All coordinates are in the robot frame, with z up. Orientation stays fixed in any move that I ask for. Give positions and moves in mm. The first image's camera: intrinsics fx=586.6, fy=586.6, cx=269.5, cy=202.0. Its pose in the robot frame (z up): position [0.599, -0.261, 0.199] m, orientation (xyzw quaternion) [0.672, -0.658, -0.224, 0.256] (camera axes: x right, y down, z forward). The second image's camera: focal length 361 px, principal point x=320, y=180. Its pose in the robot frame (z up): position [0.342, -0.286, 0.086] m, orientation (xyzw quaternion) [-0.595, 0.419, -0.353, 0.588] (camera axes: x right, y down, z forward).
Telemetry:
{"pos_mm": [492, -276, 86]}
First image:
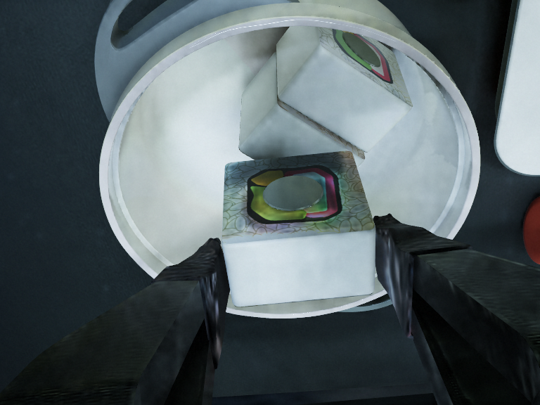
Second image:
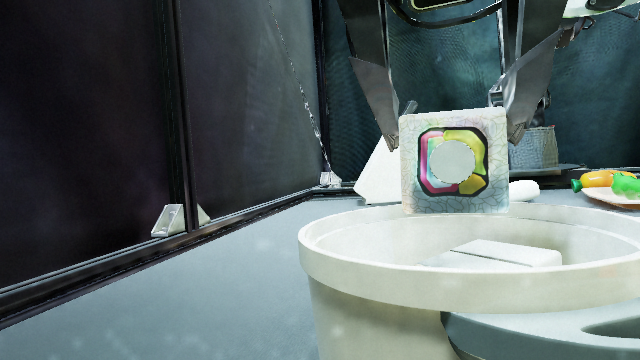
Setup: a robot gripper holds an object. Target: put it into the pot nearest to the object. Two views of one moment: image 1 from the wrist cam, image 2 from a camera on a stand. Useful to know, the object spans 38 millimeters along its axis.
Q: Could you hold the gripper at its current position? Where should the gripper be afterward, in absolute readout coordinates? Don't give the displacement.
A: [492, -276, 86]
